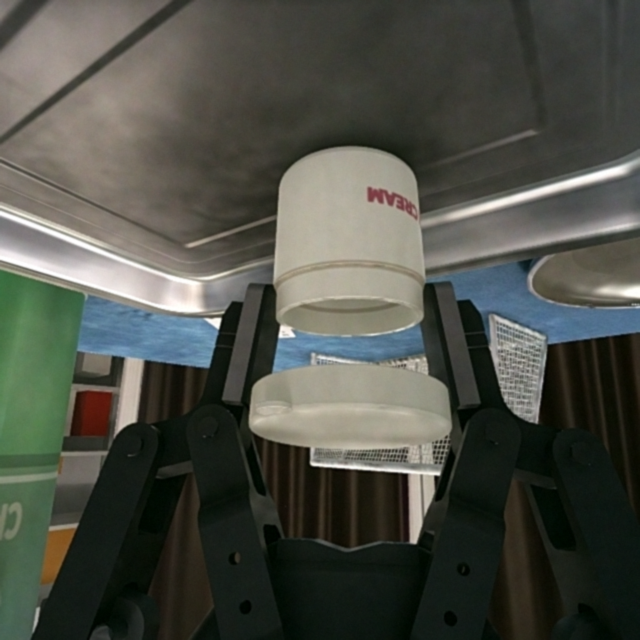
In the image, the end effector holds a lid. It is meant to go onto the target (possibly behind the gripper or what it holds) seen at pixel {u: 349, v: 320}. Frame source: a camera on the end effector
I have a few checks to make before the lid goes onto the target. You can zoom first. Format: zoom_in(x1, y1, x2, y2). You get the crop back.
zoom_in(200, 180, 490, 470)
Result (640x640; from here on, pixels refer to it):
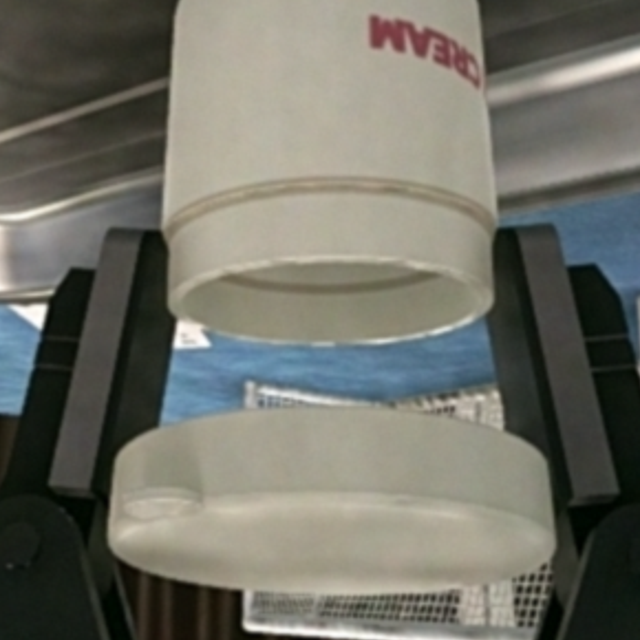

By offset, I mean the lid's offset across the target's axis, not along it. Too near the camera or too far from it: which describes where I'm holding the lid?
Too near the camera.

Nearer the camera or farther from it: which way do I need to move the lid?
Farther from it.

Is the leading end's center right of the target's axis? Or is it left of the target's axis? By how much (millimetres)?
0.4 mm left

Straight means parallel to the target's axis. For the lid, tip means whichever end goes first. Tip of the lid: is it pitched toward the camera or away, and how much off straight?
Away, 10.4°

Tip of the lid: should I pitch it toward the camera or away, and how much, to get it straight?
Toward, 10.4°

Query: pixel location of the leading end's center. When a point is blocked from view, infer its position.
(328, 476)

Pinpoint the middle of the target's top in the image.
(328, 309)

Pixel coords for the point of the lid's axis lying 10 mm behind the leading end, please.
(328, 556)

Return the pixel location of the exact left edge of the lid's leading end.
(119, 474)

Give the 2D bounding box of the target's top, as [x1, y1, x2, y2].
[167, 257, 494, 345]

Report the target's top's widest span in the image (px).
327

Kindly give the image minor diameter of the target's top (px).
88

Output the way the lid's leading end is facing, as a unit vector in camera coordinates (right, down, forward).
[0.03, -0.90, 0.43]

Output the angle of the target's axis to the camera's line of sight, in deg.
74.6

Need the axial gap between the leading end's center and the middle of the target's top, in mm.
24.0

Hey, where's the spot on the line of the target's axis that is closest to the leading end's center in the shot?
(331, 482)

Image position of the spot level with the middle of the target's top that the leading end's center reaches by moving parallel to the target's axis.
(325, 292)
